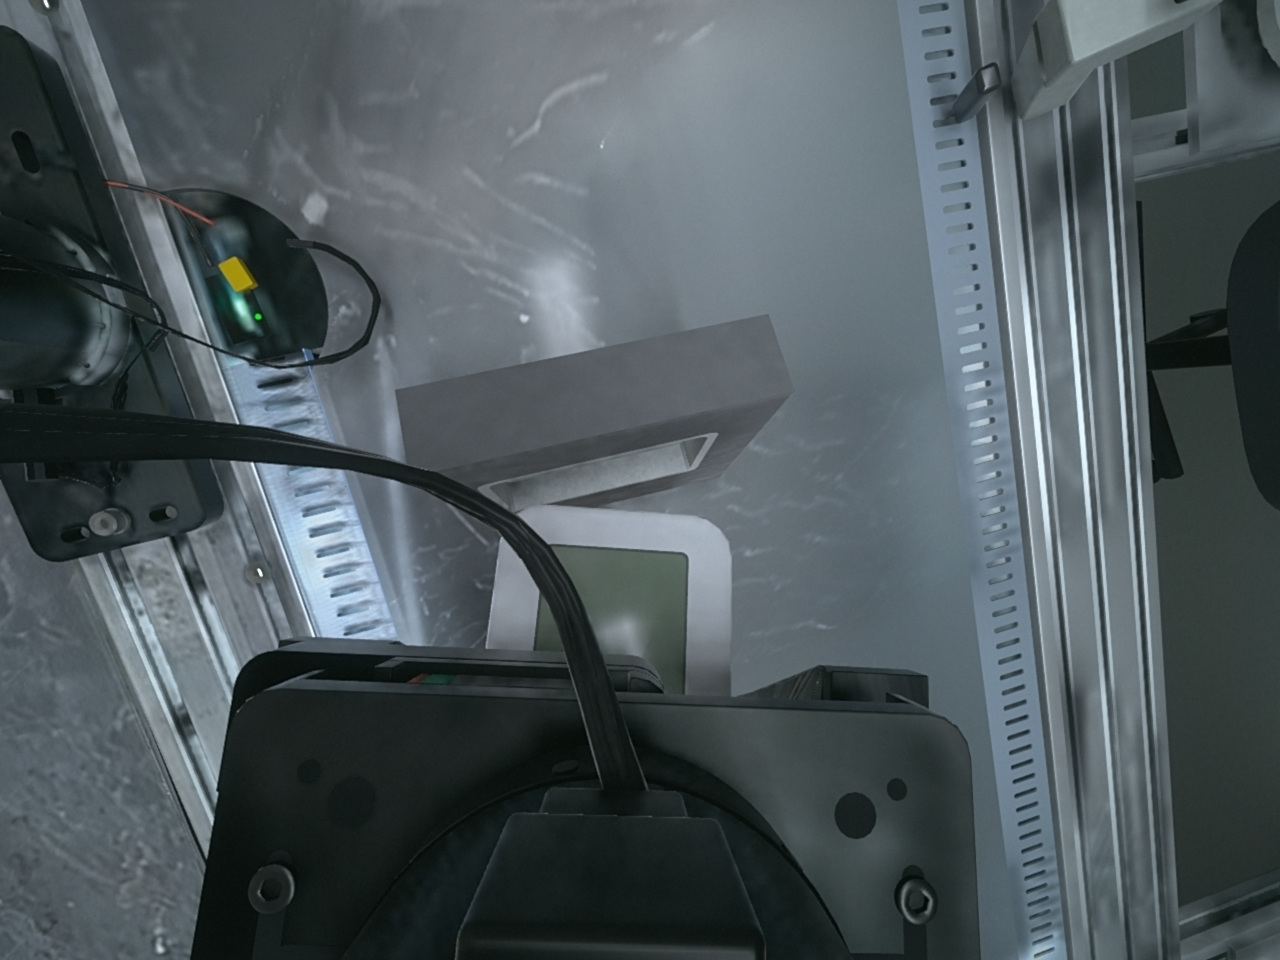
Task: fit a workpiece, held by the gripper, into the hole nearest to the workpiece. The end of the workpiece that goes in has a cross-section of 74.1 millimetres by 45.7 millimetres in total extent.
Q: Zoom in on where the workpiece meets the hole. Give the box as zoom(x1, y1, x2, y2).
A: zoom(350, 290, 820, 760)
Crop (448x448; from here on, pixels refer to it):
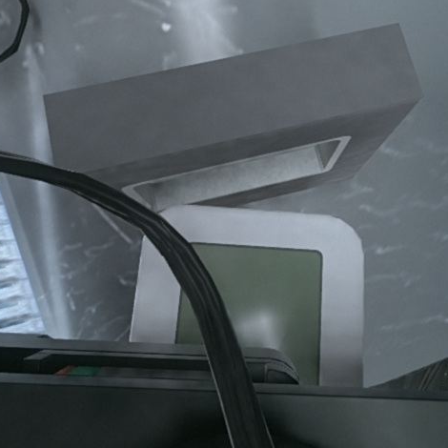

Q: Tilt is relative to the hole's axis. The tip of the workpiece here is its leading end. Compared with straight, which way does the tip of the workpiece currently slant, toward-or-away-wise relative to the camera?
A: Away from the camera

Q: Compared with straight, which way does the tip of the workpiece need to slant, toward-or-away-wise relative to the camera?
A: Toward the camera

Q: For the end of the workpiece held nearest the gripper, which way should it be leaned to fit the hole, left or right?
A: right

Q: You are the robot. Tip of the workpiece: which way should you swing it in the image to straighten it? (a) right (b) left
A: b

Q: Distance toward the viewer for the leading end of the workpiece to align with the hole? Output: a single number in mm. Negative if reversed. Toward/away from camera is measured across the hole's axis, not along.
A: 0.1

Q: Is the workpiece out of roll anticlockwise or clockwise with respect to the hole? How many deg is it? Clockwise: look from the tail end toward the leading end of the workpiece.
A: 1° clockwise

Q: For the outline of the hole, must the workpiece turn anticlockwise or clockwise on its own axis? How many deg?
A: 1° anticlockwise
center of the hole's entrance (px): (240, 178)
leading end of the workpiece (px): (255, 221)
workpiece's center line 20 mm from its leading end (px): (252, 274)
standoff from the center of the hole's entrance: 18.0 mm
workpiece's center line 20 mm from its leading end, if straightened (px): (268, 272)
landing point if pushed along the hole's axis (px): (244, 177)
